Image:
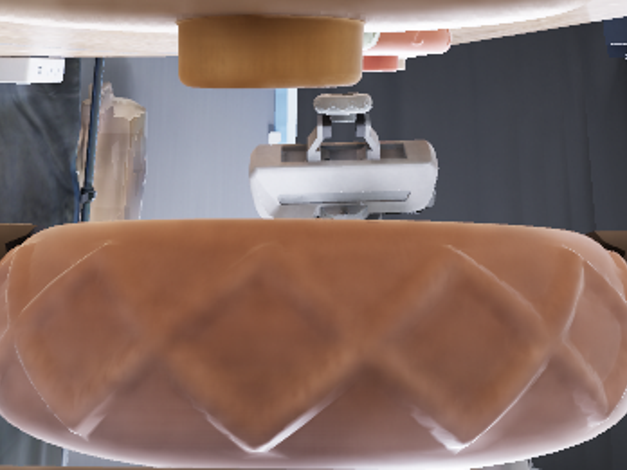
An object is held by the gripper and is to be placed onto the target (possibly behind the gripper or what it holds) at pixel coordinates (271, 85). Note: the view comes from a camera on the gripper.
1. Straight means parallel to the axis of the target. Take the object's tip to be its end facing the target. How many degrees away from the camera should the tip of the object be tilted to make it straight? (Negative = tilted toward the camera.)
-17°
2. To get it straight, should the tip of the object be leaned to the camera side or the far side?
Lean it 17° to the camera side.
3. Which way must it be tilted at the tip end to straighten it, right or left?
left
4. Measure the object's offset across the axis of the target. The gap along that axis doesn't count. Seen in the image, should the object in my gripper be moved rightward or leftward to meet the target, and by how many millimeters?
Leftward, 6.4 mm
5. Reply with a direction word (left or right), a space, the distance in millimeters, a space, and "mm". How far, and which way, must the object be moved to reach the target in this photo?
left 6.4 mm
